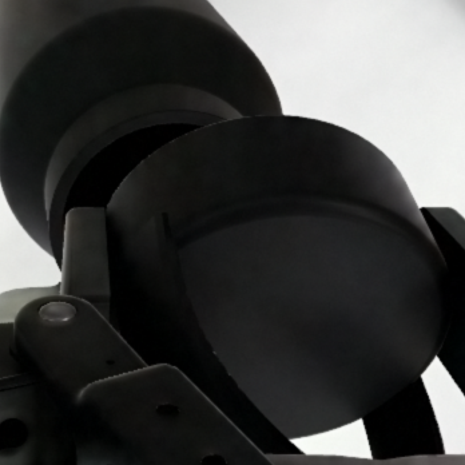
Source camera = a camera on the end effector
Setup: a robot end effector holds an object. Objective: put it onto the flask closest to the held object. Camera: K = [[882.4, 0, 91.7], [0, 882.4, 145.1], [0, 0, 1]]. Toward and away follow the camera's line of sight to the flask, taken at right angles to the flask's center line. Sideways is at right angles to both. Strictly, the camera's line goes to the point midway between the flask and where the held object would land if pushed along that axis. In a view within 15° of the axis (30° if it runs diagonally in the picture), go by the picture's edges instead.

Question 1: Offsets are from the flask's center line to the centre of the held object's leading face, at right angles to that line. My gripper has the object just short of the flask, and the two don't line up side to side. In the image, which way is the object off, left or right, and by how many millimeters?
Right, 13.9 mm
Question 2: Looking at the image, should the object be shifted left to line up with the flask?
Yes
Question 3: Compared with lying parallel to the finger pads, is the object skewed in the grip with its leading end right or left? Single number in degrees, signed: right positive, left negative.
0
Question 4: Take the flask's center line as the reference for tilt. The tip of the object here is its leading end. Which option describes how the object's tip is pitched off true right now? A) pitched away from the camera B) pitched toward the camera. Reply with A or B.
B
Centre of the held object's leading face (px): (253, 243)
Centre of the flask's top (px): (169, 223)
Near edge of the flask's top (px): (121, 121)
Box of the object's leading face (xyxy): [97, 113, 413, 350]
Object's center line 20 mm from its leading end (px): (272, 321)
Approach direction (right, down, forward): [-0.09, -0.39, 0.92]
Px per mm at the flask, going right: 4.6
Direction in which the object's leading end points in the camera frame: [-0.01, -0.58, 0.81]
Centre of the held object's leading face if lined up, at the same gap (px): (189, 277)
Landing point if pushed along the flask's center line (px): (226, 193)
